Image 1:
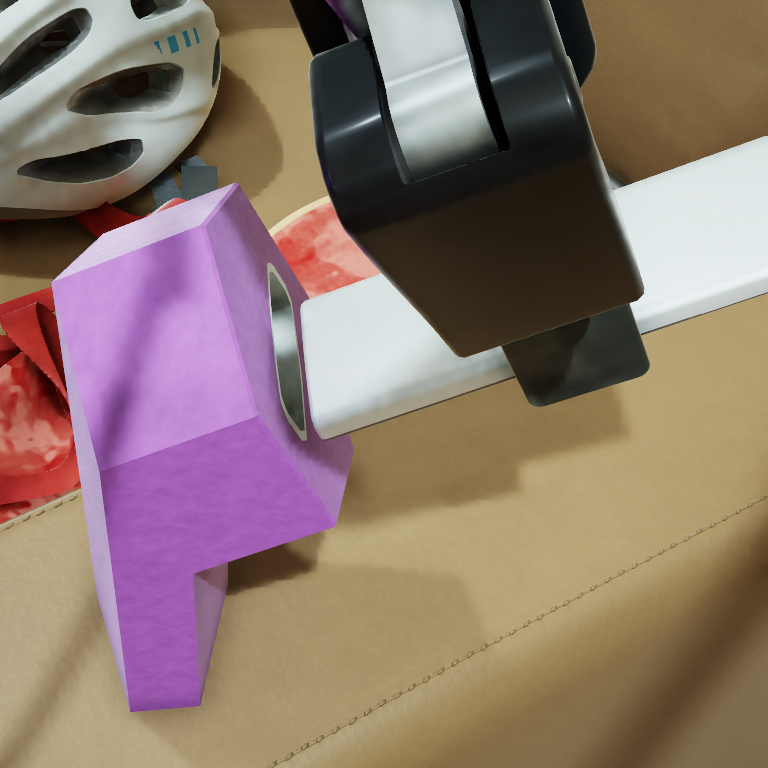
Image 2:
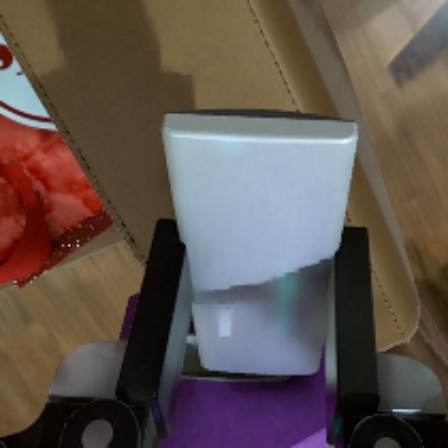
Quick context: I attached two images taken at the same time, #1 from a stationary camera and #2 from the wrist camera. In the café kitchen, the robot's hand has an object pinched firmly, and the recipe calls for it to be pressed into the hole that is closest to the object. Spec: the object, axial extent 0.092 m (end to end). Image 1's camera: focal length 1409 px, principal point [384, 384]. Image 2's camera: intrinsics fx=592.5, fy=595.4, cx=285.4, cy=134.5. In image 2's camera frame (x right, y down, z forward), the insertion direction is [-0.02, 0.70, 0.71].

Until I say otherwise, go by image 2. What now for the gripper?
Move the object 1.0 cm left and 0.5 cm away from the camera. Then slide it straight in.
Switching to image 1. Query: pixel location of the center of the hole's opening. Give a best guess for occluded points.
[286, 348]
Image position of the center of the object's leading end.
[310, 370]
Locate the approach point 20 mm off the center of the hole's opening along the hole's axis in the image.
[382, 314]
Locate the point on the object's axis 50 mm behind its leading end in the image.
[568, 280]
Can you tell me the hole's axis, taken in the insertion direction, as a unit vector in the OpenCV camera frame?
[-0.93, 0.32, 0.19]
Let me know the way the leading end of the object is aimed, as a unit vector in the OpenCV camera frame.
[-0.93, 0.32, 0.20]
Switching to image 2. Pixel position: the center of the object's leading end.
[260, 361]
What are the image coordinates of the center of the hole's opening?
[222, 356]
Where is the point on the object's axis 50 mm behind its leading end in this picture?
[259, 261]
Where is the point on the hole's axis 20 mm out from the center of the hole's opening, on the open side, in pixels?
[218, 322]
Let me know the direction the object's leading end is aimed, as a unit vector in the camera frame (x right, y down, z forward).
[-0.03, 0.70, 0.71]
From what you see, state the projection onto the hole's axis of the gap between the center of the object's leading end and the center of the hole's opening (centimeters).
0.5 cm
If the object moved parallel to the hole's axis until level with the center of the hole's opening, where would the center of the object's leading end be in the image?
[260, 370]
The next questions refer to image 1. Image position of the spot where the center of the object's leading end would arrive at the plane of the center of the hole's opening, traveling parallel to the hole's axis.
[283, 380]
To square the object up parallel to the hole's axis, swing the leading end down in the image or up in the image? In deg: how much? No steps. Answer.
0°
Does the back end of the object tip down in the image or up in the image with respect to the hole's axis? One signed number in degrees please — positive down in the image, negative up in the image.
0
